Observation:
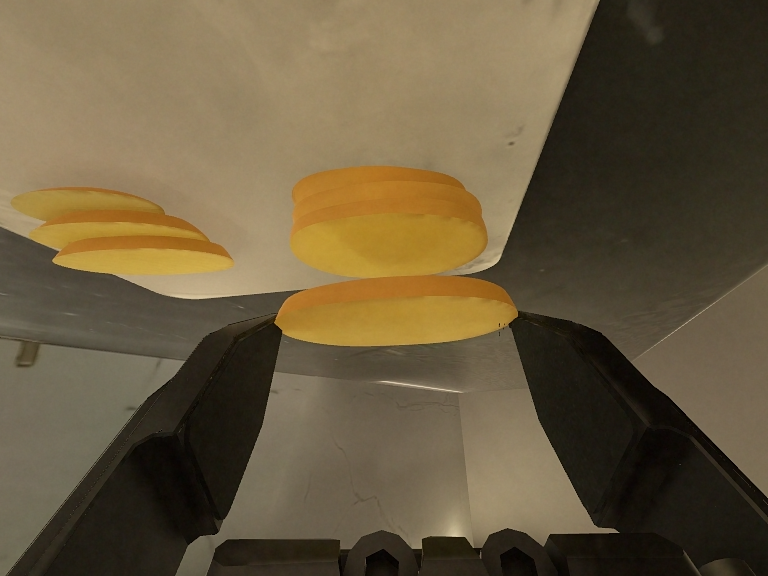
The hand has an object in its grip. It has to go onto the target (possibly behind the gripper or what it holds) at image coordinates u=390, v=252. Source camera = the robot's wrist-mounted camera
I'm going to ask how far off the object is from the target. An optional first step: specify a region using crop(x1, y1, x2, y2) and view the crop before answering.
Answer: crop(150, 0, 600, 450)
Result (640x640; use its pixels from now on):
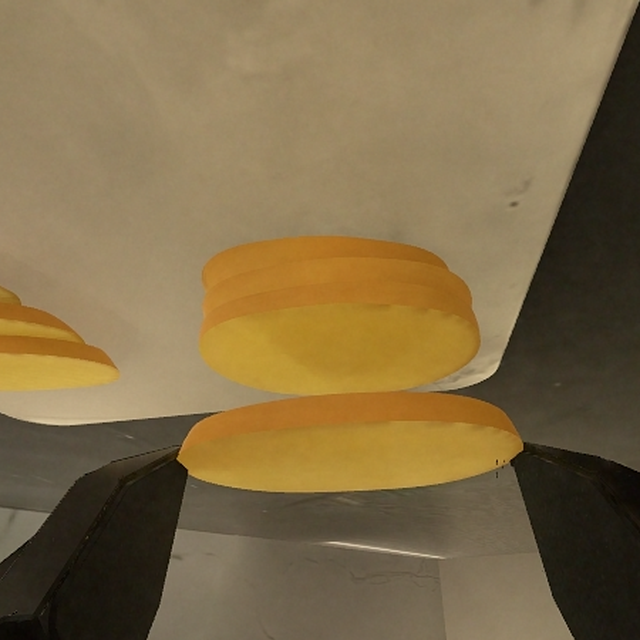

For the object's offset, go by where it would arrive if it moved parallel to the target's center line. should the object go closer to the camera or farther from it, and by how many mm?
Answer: farther from the camera, 13.4 mm

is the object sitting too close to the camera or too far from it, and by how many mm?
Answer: too close to the camera, 13.4 mm

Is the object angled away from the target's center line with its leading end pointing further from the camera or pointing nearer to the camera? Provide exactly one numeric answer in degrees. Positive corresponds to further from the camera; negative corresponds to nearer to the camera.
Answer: 2

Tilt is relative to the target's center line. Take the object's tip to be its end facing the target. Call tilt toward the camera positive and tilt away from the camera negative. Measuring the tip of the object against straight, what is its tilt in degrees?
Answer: -2°

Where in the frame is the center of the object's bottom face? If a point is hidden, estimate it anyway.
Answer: (348, 439)

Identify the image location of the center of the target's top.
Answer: (341, 359)

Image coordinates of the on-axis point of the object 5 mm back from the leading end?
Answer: (350, 461)

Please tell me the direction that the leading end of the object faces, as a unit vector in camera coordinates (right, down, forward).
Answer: [-0.04, -0.93, 0.38]

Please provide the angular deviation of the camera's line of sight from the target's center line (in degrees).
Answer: 64 deg

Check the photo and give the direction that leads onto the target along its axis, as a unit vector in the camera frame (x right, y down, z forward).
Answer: [-0.04, -0.94, 0.35]

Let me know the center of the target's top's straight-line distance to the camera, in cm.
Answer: 13.0 cm

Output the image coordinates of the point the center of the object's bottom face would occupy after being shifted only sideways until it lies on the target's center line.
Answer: (346, 455)

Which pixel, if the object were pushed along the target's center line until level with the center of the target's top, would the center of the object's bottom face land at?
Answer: (343, 334)

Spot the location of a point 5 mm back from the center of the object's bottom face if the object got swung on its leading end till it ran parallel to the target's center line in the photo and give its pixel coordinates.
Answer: (350, 461)
